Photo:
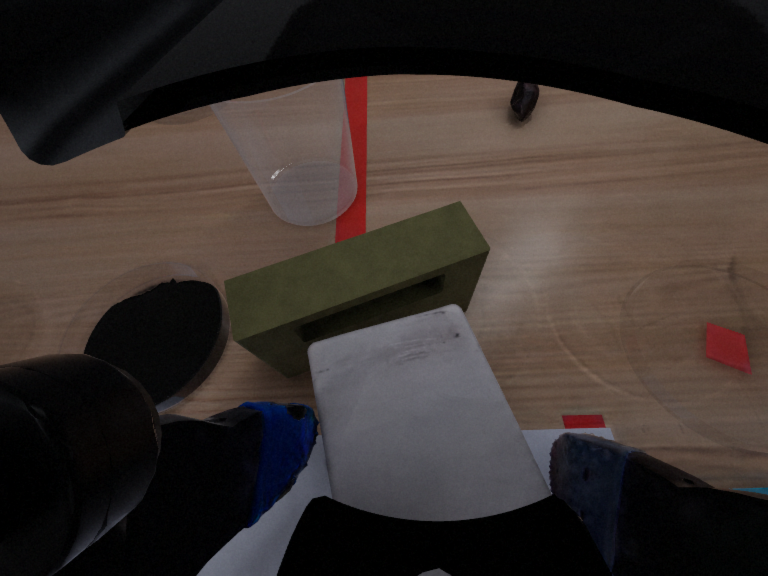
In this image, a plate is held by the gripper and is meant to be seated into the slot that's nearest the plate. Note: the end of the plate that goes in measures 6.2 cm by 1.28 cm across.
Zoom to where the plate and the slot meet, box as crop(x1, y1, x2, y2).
crop(240, 156, 660, 576)
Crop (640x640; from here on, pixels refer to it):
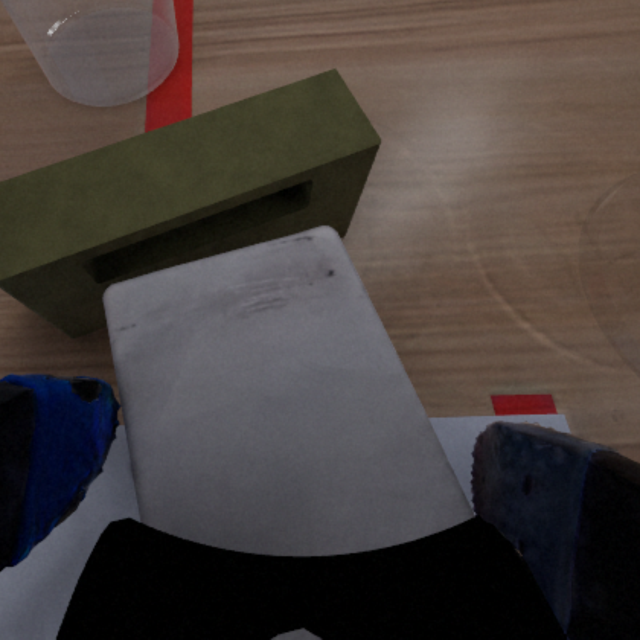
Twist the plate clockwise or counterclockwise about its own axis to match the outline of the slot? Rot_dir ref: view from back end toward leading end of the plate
counterclockwise
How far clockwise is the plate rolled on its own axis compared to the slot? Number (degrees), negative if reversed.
3
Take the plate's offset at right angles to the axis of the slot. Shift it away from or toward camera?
Away
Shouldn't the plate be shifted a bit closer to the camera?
No
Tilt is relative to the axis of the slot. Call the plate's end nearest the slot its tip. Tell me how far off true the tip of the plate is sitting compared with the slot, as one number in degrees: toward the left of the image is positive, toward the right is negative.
-3°
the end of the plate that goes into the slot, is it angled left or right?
right
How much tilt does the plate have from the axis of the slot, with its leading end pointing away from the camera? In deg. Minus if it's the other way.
6
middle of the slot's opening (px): (202, 232)
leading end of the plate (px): (220, 261)
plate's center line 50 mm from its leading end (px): (286, 464)
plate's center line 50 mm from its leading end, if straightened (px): (300, 460)
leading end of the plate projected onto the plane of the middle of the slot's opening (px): (205, 223)
